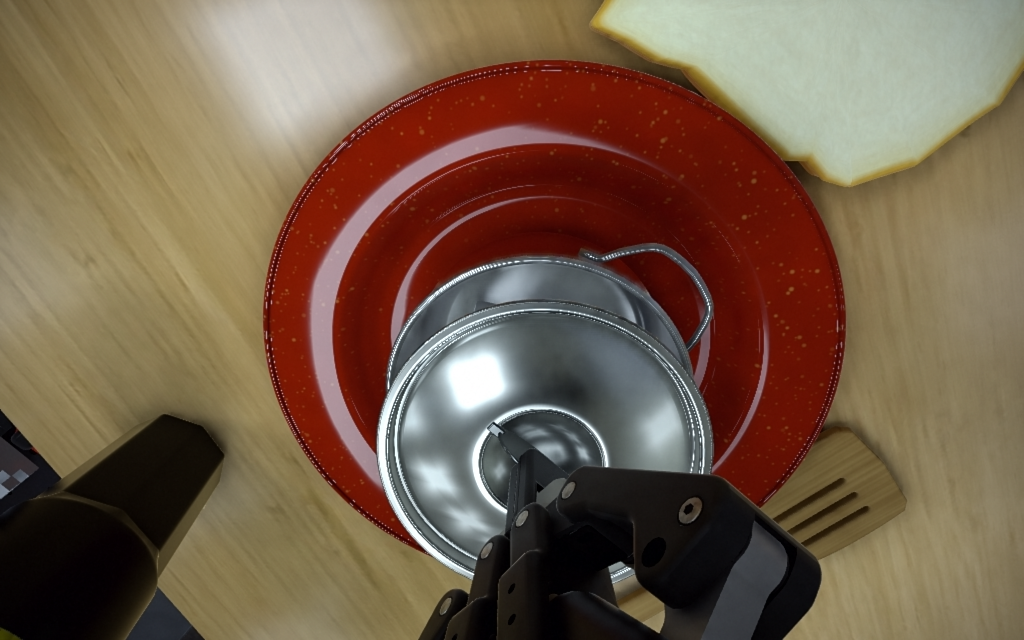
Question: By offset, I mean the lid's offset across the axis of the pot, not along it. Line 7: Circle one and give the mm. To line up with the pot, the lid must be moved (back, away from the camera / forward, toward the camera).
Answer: Forward, toward the camera, 10.5 mm

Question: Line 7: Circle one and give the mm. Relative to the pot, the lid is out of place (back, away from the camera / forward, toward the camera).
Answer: Back, away from the camera, 10.5 mm

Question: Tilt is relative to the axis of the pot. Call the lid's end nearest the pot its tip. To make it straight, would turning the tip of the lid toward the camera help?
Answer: Yes

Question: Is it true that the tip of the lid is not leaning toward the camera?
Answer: Yes

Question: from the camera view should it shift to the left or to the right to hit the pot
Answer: to the left
